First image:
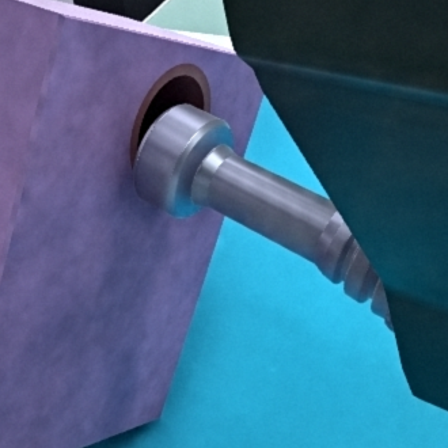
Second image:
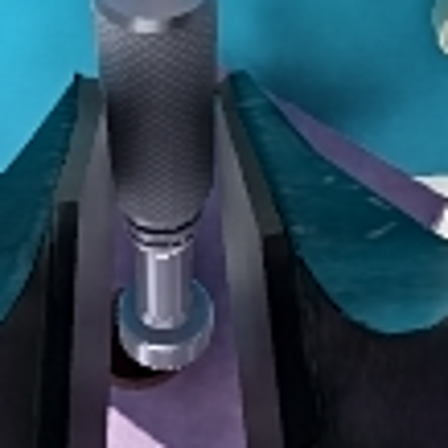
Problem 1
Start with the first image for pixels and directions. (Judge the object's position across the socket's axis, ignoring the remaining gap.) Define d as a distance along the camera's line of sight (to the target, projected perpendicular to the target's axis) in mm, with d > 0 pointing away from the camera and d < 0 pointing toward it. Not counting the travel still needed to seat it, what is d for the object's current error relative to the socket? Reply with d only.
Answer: -3.8
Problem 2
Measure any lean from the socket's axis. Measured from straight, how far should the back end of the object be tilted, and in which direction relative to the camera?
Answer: 5°, toward the camera
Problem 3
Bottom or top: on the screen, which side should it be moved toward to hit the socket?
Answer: top
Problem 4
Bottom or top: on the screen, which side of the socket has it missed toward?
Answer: bottom
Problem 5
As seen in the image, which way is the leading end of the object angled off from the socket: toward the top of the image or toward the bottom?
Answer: top
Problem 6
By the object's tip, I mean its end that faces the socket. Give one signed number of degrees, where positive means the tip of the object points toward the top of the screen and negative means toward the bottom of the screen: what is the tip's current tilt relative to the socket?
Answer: 4
